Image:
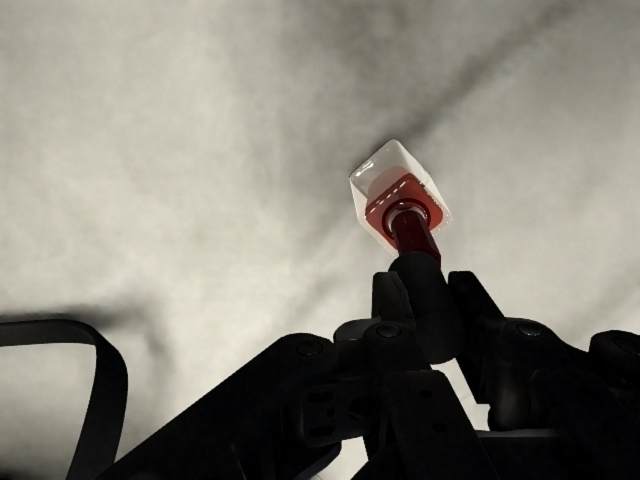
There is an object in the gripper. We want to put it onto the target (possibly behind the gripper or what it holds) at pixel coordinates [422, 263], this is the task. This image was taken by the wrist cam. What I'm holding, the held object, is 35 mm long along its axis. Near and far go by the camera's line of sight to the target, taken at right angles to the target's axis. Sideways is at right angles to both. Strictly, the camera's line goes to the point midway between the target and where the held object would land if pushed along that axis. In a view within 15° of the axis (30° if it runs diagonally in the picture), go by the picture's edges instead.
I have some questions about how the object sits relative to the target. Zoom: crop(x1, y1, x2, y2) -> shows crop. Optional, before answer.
crop(340, 210, 490, 360)
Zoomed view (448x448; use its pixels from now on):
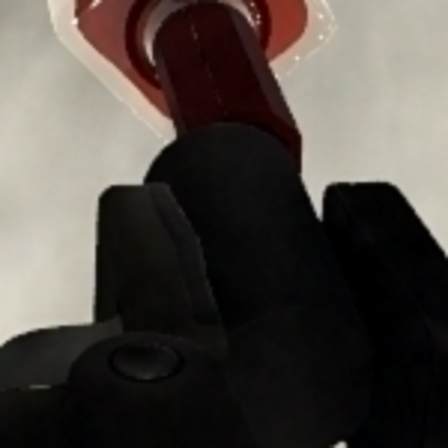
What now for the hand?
Shift the object 3.8 mm right. Then guide it straight on.
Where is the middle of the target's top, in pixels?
(246, 160)
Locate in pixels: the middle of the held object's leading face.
(219, 192)
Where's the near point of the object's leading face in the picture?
(196, 126)
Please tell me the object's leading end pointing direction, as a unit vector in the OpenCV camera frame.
[-0.02, -0.45, 0.89]
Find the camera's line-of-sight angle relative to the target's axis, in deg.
32
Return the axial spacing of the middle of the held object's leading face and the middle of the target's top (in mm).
4.3
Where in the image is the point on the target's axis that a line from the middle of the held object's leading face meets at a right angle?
(254, 180)
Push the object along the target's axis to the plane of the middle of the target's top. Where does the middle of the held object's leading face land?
(212, 171)
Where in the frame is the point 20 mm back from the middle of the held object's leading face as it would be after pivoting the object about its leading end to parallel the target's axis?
(256, 299)
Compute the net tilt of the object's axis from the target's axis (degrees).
1
